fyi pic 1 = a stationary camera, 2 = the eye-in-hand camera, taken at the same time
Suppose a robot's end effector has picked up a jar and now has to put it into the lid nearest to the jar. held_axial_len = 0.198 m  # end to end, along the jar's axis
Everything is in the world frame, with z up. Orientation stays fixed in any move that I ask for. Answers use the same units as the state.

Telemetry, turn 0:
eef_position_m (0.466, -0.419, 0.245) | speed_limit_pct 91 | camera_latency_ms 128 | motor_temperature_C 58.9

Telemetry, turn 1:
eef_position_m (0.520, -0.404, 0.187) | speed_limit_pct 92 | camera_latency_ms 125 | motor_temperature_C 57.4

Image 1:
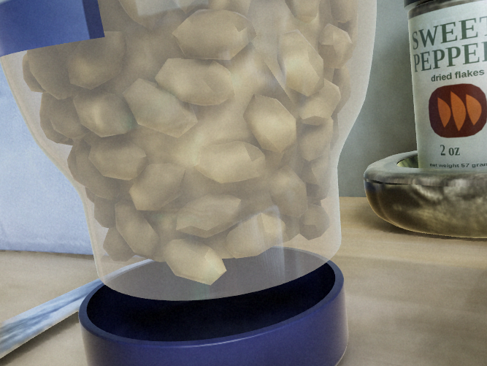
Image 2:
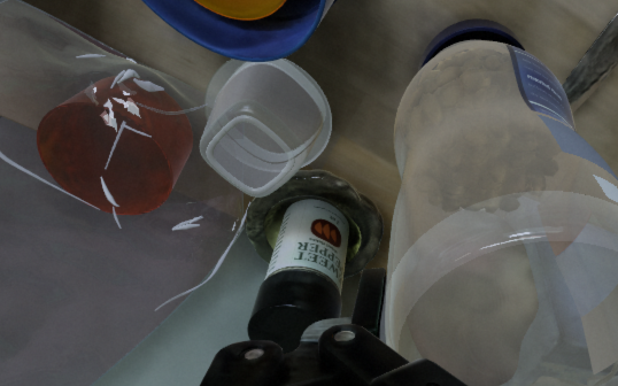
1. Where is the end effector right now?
(0.520, -0.404, 0.187)

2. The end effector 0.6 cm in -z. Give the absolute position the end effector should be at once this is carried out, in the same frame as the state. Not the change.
(0.520, -0.404, 0.181)
